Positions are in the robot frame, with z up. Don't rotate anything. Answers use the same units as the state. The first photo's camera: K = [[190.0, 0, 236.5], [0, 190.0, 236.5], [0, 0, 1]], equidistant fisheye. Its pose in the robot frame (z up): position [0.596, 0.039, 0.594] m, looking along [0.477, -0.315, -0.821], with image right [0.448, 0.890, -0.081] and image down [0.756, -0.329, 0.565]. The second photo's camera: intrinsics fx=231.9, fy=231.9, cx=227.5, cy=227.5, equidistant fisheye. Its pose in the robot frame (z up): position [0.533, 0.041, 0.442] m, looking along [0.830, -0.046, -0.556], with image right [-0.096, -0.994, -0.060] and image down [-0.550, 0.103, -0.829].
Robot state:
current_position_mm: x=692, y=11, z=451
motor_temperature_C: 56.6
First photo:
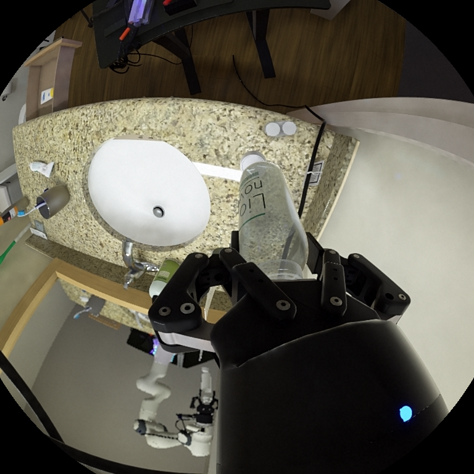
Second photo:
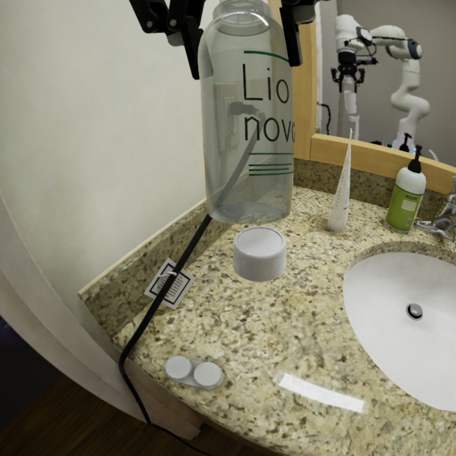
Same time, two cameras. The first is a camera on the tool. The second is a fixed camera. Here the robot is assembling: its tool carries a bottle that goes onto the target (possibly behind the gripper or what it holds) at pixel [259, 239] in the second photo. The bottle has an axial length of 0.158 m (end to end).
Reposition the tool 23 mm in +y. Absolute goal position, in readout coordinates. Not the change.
x=692, y=34, z=451
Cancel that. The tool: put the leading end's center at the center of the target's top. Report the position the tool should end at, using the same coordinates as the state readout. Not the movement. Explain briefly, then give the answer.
Now at x=692, y=11, z=451
Move by x=-18, y=-4, z=-9
x: 692 - 18 = 674
y: 11 - 4 = 7
z: 451 - 9 = 442
Answer: x=674, y=7, z=442
